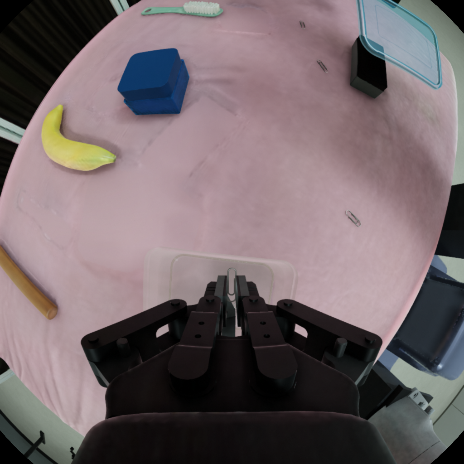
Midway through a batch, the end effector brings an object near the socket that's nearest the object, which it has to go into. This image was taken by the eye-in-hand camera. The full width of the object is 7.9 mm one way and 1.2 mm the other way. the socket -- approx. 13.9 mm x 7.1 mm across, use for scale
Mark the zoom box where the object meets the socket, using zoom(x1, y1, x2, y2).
zoom(160, 250, 260, 350)
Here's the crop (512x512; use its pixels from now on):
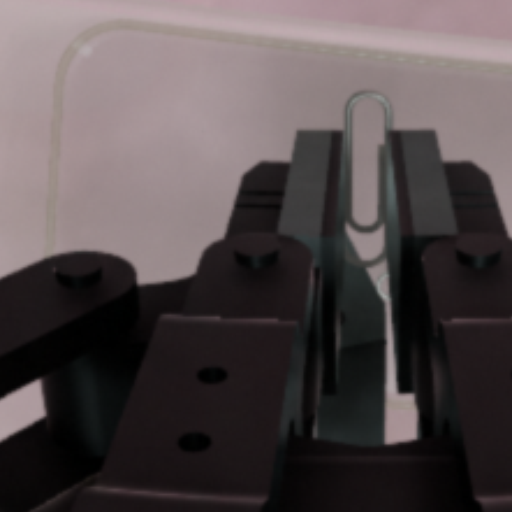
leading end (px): [364, 267]
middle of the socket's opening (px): [299, 317]
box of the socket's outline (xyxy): [254, 307, 344, 327]
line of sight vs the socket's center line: 67 degrees
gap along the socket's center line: 8.4 mm
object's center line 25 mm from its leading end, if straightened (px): [366, 107]
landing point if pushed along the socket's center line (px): [364, 317]
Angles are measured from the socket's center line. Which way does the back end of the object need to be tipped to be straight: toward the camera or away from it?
The back end needs to be tipped away from the camera.
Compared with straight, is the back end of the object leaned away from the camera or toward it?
Toward the camera
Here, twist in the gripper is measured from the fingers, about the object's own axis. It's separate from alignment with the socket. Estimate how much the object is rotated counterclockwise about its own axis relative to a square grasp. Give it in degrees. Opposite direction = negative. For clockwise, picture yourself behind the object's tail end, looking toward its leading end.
-6
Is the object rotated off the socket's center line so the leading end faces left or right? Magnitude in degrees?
0 degrees
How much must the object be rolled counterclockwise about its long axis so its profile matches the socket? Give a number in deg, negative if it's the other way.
5
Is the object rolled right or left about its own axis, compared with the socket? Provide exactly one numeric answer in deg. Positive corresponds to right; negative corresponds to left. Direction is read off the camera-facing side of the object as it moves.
-5
